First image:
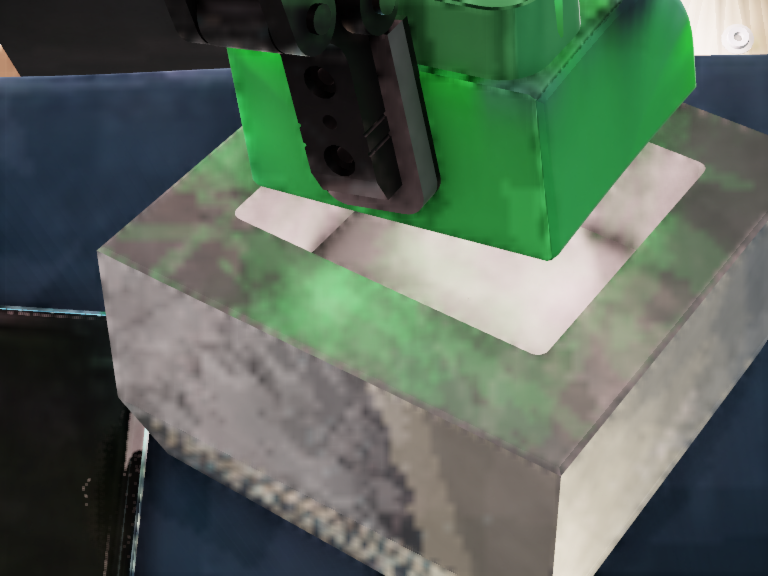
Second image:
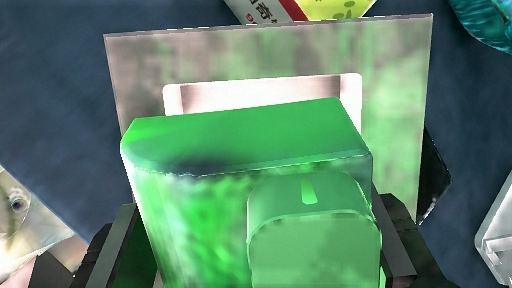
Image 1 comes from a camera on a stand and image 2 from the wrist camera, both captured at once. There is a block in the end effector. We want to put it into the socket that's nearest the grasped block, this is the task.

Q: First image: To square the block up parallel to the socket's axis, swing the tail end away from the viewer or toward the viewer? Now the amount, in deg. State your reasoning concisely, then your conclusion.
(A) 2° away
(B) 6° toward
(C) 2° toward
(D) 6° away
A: If it were straight, the block would be seen about 51° from end-on
It's seen about 57° from end-on
Its tail end leans 57 - 51 = 6° away from the viewer, so its leading end points toward the viewer
Answer: B
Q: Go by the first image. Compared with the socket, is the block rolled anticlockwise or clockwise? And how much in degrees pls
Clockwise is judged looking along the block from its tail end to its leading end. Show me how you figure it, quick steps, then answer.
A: Across its leading end, its midline runs from (332, 103) to (631, 172)
Matched to the socket, that would run from (337, 98) to (626, 177)
So it's rolled about 3° anticlockwise
Answer: Anticlockwise, 3°
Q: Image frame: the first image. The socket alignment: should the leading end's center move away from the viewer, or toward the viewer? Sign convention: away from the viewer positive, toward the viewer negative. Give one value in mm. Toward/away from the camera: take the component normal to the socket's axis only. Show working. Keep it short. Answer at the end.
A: The first image: leading end at (475, 136), socket at (471, 189)
The second image: leading end at (248, 199), socket at (267, 179)
Let g be the gap along the axis, d the offset away from the first image's camera, and s the offset to the right in the first image
s ≈ 0.5 mm
In the first image it looks 10.5 mm out along the axis: 0.76 g + 0.65 d = 10.5
In the second image it looks -7.0 mm across the axis (right is positive): -0.88 d - 0.47 s = -7.0
Solving: g = 7.2 mm, d = 7.7 mm
Answer: -7.7
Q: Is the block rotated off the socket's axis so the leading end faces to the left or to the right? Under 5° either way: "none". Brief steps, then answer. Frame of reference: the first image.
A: Leading end at (475, 136)
20 mm back along its center line: (465, 49)
If it were straight, that would be at (478, 54)
The difference has a component of 12.6 px to the left
At about 5.26 px/mm, that's 12.6 / 5.26 = 2.4 mm
Its tail end leans asin(2.4 / 20) = 7° that way, so its leading end points to the right
Answer: Right
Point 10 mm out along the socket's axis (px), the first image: (472, 150)
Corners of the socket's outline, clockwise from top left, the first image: (227, 214), (412, 48), (709, 165), (541, 358)
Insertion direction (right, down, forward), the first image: [0.01, 0.73, 0.68]
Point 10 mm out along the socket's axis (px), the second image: (268, 191)
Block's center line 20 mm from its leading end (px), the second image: (248, 239)
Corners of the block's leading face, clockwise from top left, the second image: (132, 117), (339, 94), (341, 264), (178, 279)
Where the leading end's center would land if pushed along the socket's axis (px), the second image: (248, 189)
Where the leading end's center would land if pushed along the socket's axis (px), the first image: (474, 164)
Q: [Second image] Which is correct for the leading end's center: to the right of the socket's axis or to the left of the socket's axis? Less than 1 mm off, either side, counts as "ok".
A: Left
